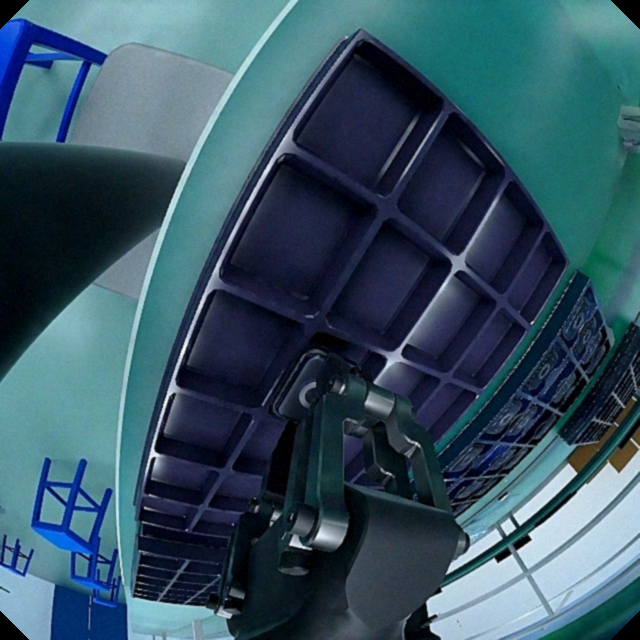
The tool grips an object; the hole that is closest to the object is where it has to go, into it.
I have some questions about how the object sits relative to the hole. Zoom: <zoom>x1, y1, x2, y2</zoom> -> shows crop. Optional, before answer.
<zoom>150, 200, 440, 490</zoom>
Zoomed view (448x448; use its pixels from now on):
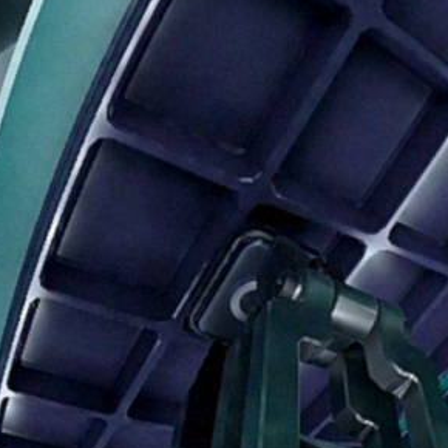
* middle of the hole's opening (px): (274,288)
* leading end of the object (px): (255,287)
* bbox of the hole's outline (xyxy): [176, 198, 371, 354]
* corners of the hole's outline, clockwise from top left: (257,198), (371,244), (286,354), (176,329)
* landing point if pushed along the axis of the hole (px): (251,277)
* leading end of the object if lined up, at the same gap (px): (278,299)
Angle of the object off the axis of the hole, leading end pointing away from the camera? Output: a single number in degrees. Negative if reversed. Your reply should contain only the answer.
10
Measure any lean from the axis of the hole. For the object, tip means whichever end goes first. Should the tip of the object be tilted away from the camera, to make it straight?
No
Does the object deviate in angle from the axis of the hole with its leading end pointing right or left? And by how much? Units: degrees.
right, 7 deg
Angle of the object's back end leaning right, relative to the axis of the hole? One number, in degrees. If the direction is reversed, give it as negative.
-7
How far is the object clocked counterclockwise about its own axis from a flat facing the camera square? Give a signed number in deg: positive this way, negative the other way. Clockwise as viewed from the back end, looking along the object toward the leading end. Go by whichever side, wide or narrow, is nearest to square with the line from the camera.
-34
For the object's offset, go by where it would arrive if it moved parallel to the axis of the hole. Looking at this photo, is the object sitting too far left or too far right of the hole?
It's sitting too far left.
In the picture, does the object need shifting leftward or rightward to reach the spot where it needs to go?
It needs shifting rightward.
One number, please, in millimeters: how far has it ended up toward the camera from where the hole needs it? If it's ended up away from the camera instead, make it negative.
+11 mm
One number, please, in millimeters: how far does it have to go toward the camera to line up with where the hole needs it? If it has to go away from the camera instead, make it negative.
-11 mm
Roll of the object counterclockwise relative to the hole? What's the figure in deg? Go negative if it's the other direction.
0
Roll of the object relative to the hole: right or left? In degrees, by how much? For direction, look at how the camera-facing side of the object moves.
0 deg
